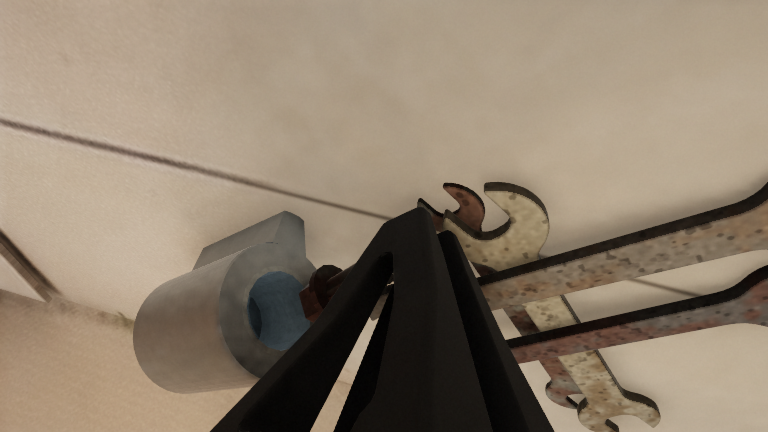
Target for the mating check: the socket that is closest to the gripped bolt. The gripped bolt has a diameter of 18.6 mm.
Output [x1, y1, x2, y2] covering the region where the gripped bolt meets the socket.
[190, 180, 380, 370]
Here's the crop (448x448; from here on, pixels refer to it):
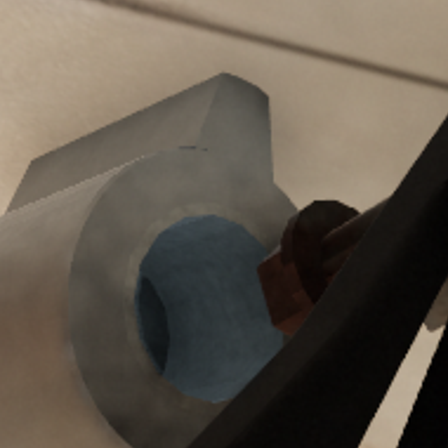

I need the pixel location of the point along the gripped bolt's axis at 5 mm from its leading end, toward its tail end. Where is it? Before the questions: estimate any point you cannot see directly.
(327, 280)

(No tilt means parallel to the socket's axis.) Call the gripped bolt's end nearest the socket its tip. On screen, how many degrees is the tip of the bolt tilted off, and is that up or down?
12°, down

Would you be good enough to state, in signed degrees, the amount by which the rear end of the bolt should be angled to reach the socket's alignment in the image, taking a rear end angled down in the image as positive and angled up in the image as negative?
+12°

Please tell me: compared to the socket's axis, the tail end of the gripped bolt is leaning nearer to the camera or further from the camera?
further

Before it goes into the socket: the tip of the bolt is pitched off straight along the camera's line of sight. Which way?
Toward the lens

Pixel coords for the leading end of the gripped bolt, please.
(301, 295)

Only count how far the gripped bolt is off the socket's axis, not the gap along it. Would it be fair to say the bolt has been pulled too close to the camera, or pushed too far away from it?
pushed

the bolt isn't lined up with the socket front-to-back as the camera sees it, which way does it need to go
forward, toward the camera

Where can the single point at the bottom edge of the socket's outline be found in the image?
(234, 399)

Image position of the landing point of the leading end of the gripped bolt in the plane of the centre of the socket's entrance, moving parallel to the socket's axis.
(288, 299)

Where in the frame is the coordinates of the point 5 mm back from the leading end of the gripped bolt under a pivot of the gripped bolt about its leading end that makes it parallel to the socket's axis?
(327, 289)

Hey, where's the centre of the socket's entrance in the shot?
(214, 305)

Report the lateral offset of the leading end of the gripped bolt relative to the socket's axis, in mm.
12 mm
